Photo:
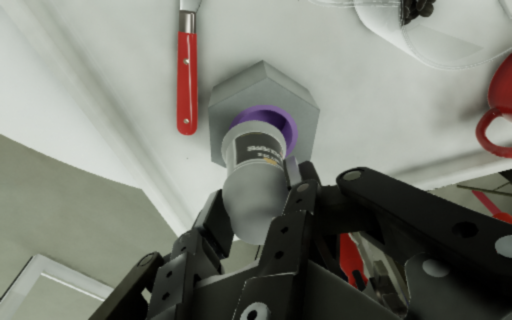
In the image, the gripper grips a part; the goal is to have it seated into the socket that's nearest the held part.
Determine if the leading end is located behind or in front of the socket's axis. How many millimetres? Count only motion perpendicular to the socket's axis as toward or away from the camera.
In front, 5.5 mm

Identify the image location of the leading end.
[253, 149]

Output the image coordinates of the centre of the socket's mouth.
[263, 137]

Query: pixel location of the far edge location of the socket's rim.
[265, 161]

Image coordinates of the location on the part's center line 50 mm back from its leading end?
[258, 198]

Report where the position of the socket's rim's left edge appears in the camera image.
[233, 140]

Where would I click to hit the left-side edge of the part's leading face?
[222, 152]

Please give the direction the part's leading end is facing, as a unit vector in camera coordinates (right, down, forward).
[-0.05, -0.56, 0.82]

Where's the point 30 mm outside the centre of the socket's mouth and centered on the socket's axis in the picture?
[266, 159]

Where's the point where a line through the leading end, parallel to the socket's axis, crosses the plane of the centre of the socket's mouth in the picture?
[252, 132]

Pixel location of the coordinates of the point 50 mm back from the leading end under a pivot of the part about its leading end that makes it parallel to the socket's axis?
[257, 199]
